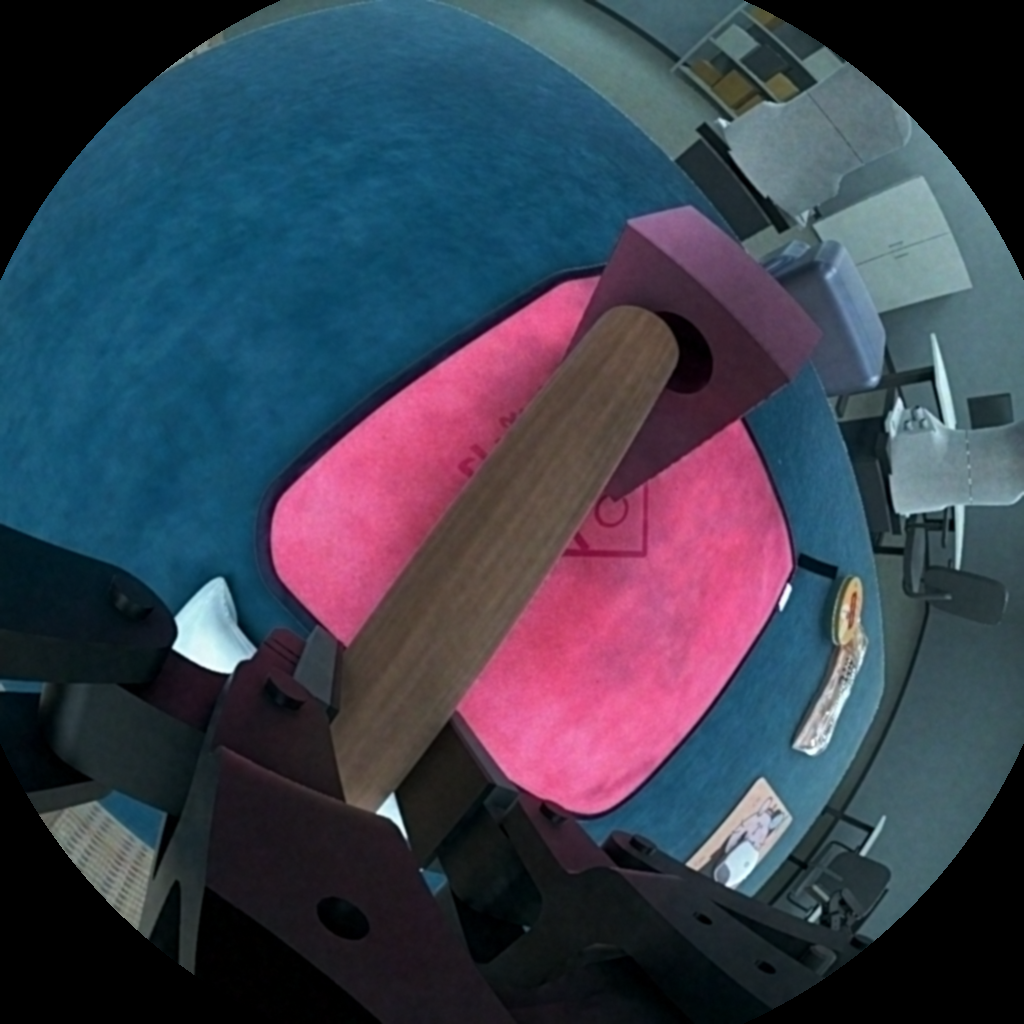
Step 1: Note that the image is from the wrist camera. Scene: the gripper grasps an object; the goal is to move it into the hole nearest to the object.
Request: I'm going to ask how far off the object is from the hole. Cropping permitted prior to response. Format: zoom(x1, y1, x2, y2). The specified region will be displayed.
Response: zoom(310, 140, 770, 600)
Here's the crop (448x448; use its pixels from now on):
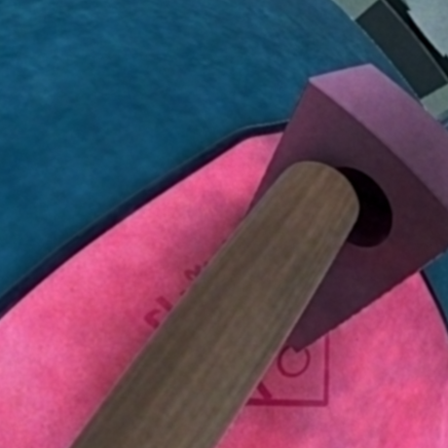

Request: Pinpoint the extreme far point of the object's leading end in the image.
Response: (300, 210)

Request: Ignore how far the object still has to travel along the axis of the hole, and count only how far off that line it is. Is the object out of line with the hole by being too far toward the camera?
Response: No

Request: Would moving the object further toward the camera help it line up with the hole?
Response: Yes

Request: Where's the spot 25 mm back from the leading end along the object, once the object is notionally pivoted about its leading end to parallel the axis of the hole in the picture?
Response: (266, 231)

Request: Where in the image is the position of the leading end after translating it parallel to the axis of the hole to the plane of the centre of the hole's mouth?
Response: (327, 190)

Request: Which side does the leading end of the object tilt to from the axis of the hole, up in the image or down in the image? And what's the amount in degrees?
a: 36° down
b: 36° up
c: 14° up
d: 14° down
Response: c

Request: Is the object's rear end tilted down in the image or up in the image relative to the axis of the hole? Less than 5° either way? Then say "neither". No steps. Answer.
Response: down

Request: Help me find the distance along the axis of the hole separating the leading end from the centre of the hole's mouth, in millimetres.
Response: 3.2

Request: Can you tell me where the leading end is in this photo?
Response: (321, 193)

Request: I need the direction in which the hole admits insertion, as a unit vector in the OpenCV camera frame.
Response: [0.74, -0.62, 0.27]

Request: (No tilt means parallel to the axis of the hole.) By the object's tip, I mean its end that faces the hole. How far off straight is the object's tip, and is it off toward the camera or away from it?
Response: 2°, away from the camera

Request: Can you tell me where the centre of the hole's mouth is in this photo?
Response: (353, 208)

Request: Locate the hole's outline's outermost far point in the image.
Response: (327, 224)

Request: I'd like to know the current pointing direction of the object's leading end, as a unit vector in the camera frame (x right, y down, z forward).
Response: [0.56, -0.79, 0.26]

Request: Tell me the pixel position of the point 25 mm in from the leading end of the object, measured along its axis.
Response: (283, 247)

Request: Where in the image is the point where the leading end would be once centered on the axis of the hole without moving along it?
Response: (347, 212)
